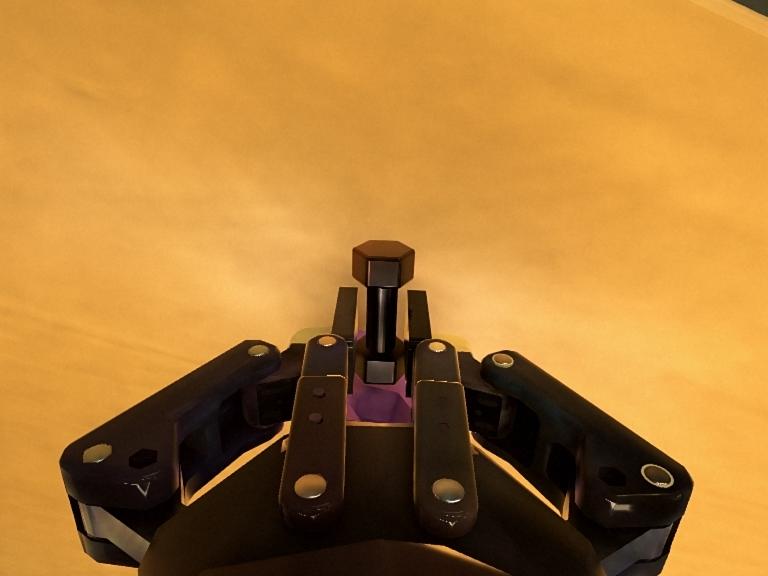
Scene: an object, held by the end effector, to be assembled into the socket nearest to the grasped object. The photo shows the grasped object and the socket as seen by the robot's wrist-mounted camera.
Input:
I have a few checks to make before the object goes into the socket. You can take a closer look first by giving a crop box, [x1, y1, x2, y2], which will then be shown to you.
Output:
[230, 170, 550, 490]
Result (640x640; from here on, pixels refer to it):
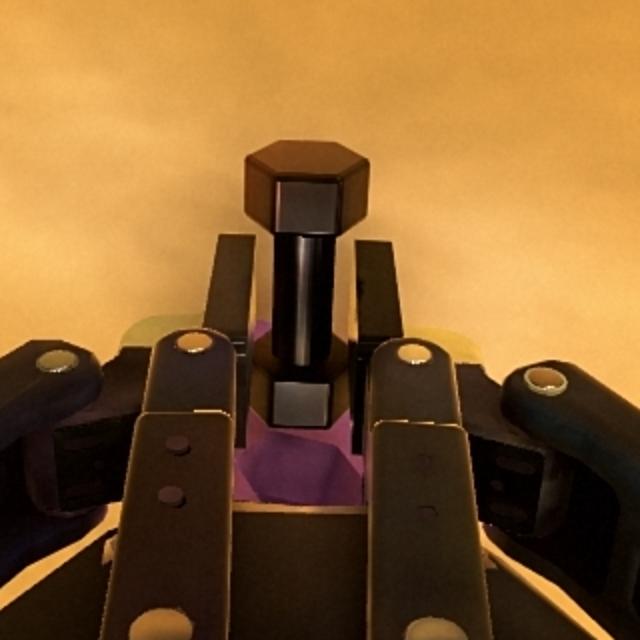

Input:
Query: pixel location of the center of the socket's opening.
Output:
x=303, y=476

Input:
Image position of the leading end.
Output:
x=299, y=405

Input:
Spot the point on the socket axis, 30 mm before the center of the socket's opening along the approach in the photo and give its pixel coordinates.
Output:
x=350, y=346

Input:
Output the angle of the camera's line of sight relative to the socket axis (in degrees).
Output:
54°

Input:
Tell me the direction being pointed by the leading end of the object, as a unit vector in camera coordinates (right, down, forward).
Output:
[-0.03, 0.92, 0.40]

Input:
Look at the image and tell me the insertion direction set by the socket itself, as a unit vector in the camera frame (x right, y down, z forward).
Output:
[-0.28, 0.87, 0.41]

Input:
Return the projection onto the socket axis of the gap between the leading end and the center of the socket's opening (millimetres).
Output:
14 mm

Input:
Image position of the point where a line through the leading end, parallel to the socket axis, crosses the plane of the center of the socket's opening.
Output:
x=279, y=463

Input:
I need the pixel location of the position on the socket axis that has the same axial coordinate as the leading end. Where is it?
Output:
x=324, y=418

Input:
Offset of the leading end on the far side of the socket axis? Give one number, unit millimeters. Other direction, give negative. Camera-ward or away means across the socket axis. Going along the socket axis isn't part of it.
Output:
1

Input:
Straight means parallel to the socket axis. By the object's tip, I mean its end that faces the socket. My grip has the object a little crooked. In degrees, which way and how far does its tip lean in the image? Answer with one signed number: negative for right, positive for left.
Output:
-15°

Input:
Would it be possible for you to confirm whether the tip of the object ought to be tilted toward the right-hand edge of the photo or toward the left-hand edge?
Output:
It ought to be tilted toward the left-hand edge.

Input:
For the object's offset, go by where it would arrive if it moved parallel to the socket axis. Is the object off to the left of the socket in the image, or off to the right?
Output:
It's off to the left.

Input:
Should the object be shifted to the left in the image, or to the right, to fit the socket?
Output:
It should be shifted to the right.
